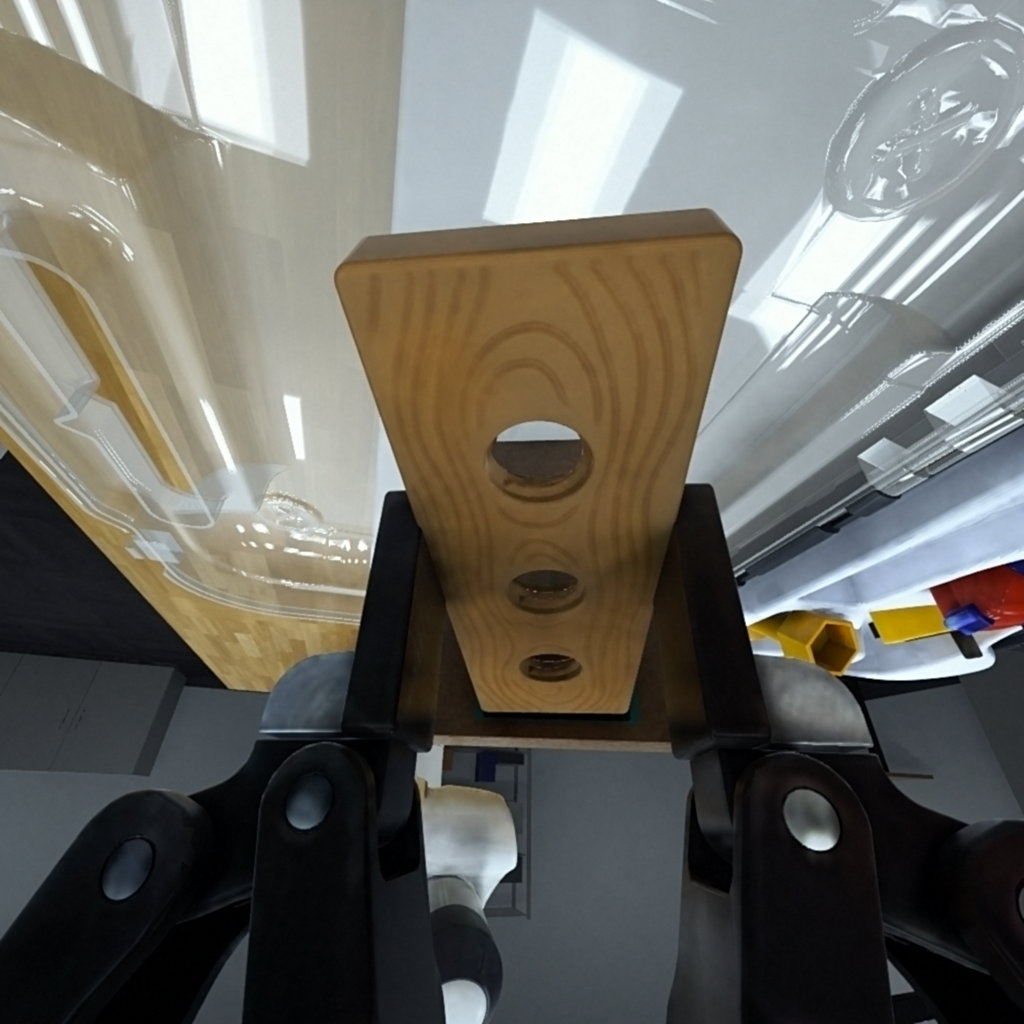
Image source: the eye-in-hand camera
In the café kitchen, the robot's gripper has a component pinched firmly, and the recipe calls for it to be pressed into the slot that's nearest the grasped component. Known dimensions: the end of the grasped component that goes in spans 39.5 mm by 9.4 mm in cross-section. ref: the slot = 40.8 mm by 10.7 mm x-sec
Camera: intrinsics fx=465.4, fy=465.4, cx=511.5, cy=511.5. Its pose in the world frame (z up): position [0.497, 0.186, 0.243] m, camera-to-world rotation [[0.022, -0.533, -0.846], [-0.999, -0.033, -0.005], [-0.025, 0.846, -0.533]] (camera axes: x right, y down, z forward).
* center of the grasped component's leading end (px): (553, 696)
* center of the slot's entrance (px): (555, 698)
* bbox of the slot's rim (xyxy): [482, 677, 631, 721]
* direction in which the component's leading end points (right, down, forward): [0.09, 0.69, 0.72]
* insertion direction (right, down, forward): [0.08, 0.53, 0.84]
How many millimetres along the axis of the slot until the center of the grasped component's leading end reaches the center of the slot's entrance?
Can't tell exactly from nearly end-on: about 0 to 10 mm. A look from the side would help.
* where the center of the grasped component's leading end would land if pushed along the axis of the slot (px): (553, 697)
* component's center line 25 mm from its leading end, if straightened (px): (552, 674)
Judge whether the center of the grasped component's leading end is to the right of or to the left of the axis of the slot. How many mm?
0.5 mm left
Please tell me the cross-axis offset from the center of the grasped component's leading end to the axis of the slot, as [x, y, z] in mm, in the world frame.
[0.1, -0.5, 0.2]
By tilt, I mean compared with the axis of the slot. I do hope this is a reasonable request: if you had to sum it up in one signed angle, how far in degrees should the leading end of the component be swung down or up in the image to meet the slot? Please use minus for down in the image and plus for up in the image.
+11.1°
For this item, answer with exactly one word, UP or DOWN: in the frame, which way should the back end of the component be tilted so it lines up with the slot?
DOWN
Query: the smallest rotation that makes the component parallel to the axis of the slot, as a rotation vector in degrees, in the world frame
[1, -11, -1]
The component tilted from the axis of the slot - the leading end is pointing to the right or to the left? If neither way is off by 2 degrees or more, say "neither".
neither
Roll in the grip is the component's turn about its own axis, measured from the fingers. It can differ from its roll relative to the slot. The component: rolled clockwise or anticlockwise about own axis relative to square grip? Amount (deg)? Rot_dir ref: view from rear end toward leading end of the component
0.0 degrees
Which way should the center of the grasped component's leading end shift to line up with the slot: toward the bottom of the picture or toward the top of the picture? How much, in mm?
0.2 mm down
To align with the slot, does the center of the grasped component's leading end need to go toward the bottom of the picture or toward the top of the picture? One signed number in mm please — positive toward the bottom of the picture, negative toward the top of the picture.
0.2
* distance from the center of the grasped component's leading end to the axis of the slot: 0.6 mm
